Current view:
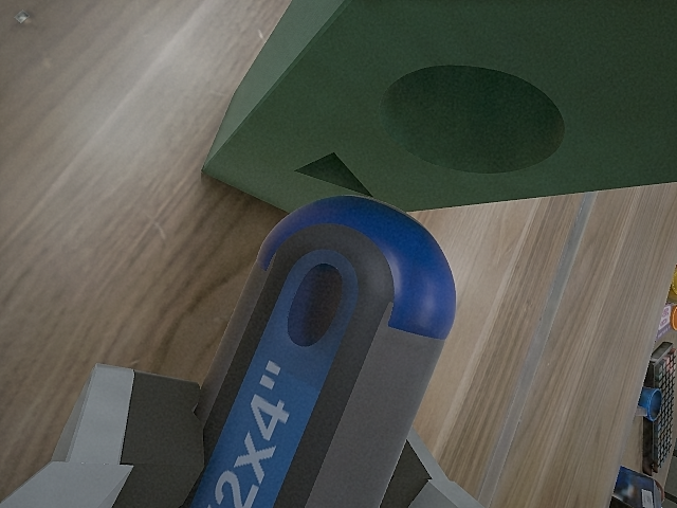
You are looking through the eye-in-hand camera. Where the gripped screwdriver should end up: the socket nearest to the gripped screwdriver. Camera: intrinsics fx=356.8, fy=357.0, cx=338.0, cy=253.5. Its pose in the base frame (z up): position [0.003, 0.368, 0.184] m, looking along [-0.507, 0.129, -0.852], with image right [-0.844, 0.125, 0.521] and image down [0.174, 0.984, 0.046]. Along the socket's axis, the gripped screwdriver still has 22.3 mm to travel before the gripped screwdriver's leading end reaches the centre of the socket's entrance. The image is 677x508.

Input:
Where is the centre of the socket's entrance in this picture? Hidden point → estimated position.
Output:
(462, 130)
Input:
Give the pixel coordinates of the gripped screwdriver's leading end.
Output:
(385, 209)
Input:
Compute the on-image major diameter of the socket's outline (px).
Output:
187 px
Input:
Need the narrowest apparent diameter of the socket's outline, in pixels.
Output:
105 px
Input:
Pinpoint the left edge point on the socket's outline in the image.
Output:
(378, 109)
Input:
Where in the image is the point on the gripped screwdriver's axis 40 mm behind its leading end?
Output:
(294, 429)
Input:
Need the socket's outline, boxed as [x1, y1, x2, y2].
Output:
[378, 65, 564, 173]
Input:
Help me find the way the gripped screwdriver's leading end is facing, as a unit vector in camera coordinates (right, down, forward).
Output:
[0.39, -0.92, 0.04]
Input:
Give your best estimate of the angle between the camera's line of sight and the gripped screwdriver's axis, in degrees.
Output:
78°
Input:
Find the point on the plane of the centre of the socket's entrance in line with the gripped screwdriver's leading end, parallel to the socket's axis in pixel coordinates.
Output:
(423, 97)
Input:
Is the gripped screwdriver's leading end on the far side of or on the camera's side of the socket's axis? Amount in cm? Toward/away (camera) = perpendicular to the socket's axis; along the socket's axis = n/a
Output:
Camera's side, 0.72 cm
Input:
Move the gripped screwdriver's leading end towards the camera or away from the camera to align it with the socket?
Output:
Away
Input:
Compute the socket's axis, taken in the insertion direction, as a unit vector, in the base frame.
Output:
[-0.51, -0.86, 0.00]
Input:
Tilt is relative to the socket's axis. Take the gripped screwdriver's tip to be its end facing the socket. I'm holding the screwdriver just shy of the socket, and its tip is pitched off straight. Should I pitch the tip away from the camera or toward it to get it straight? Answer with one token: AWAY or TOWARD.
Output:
AWAY
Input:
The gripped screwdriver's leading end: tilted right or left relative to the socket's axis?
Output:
Right
